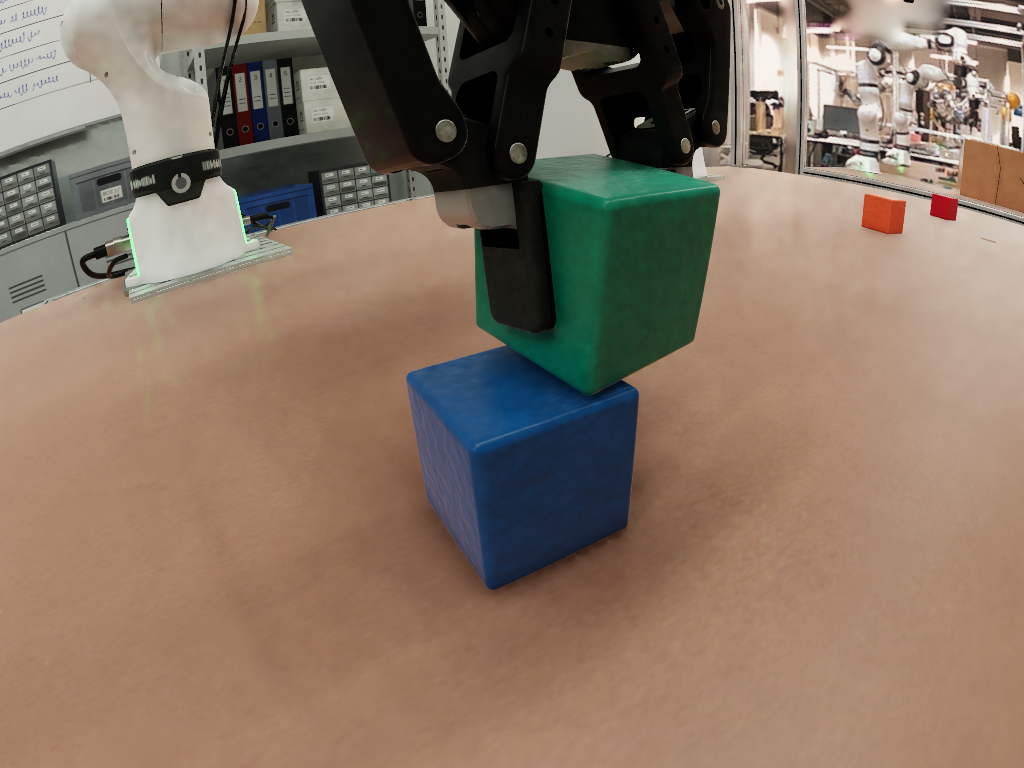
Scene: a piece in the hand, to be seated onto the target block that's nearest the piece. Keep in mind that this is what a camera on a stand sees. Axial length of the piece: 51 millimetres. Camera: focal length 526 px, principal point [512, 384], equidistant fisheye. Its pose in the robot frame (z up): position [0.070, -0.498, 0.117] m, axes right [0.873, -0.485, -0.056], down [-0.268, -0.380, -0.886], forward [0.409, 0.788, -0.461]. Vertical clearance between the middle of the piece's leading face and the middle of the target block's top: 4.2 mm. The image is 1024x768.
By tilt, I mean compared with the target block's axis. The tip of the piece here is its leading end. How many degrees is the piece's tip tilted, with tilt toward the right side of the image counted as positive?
-4°
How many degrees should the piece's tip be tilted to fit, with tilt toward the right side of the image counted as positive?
4°
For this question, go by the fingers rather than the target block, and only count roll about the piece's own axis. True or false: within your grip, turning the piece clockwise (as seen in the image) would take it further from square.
False
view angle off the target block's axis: 63 deg
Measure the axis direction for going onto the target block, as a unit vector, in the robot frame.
[0.00, 0.00, -1.00]
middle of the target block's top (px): [516, 378]
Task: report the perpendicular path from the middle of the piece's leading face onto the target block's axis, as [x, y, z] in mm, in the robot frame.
[-28.3, -6.0, 0.0]
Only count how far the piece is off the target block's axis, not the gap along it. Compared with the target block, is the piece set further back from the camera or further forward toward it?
Further back
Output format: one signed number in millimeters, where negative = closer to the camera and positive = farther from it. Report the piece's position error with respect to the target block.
20
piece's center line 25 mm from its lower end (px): [592, 258]
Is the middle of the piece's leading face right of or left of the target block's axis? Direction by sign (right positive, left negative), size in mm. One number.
21
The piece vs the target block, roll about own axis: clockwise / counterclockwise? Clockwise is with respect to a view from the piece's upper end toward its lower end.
counterclockwise
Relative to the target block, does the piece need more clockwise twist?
Yes.
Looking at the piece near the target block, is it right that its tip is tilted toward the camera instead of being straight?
No
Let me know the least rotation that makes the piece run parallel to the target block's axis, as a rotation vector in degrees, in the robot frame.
[-8, 0, 0]
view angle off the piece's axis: 62 deg
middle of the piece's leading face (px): [585, 335]
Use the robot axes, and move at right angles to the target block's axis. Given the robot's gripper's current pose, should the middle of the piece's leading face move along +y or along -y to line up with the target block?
-y
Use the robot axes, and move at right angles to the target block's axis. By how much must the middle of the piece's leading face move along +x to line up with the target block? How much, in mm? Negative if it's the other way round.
-28
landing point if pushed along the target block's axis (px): [585, 347]
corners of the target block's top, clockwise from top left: [403, 370], [545, 332], [642, 388], [472, 448]
